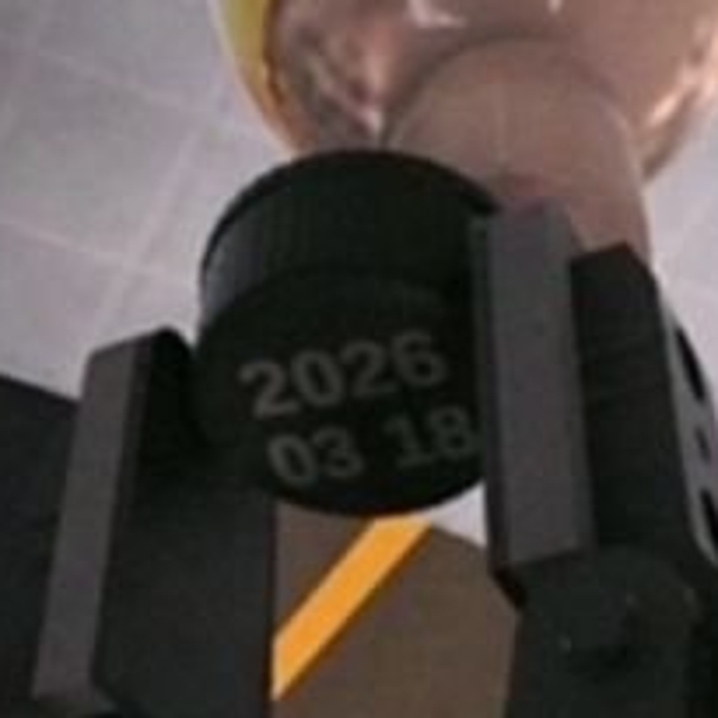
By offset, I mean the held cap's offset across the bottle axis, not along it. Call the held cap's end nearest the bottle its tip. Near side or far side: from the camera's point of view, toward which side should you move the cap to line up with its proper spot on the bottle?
Far side
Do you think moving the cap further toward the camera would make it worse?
Yes
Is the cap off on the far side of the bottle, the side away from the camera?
No
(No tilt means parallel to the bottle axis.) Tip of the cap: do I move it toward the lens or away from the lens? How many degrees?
Toward the lens, 3.5°
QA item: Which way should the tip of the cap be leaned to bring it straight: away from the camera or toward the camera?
The tip should be leaned 3.5° toward the camera.
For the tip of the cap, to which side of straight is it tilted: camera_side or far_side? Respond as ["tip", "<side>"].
["tip", "far_side"]
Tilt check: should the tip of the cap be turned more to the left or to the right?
left
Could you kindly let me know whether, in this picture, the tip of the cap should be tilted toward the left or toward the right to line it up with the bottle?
The tip should be tilted toward the left.
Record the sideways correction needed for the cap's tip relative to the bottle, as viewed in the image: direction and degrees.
Left, 4.3°
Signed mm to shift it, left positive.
-14.0 mm
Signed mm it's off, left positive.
14.0 mm
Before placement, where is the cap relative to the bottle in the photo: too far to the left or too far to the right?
It's too far to the left.
